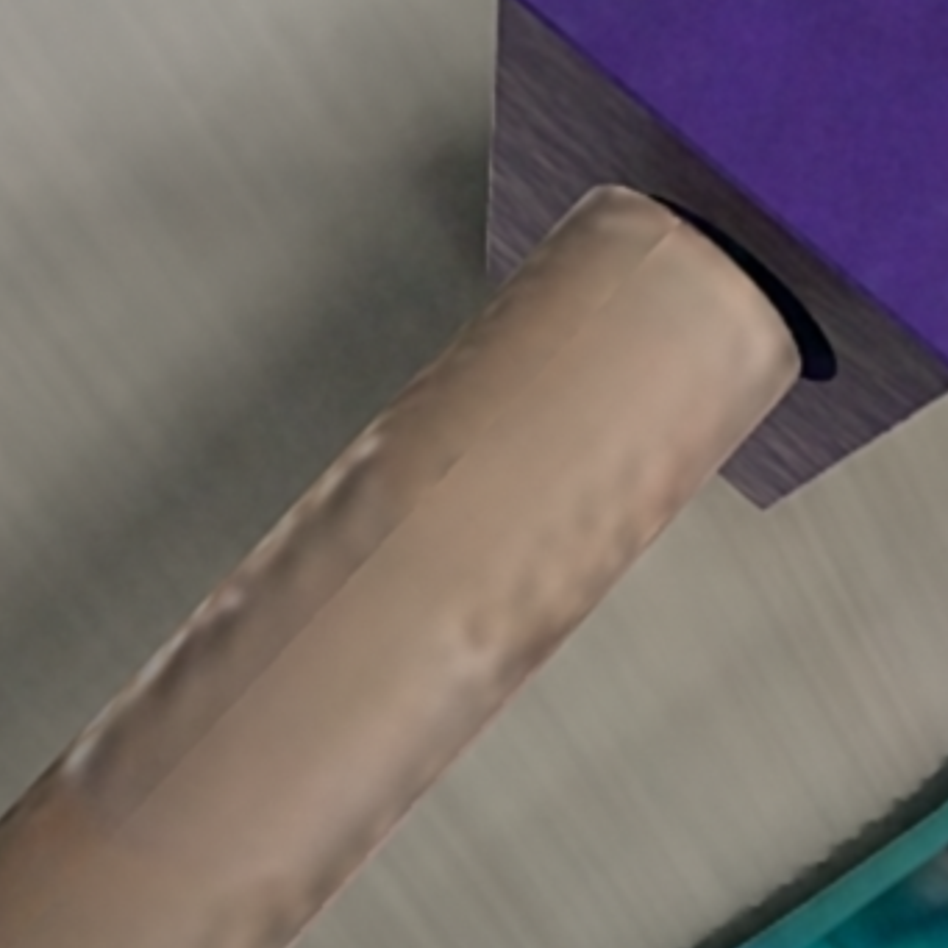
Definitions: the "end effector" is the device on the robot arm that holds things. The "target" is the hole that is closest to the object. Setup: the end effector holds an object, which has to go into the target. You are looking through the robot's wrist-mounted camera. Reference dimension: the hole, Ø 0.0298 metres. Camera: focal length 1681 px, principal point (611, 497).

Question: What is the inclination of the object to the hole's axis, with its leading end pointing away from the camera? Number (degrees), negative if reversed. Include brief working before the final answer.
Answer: If it were straight, the object would be seen about 74° from end-on
It's seen about 74° from end-on
Its tail end leans 74 - 74 = 0°
So: 0

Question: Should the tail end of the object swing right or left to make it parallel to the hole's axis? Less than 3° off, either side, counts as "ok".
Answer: ok

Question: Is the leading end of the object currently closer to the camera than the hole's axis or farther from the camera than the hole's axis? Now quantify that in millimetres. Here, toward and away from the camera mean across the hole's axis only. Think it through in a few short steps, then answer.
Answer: Leading end at (698, 281), hole at (730, 290)
Gap along the axis ≈ 5.6 mm
Pushed straight in, it lands at (733, 240)
Its miss has a component of 39.5 px closer to the camera
Scale that way ≈ 2.78 px/mm
Offset = 39.5 / 2.78 = 14.2 mm
So: closer, 14.2 mm
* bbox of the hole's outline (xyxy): [626, 194, 836, 381]
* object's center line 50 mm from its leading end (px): (360, 651)
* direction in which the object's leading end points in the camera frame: [0.66, -0.73, 0.15]
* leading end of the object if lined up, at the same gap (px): (697, 328)
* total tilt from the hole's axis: 1°
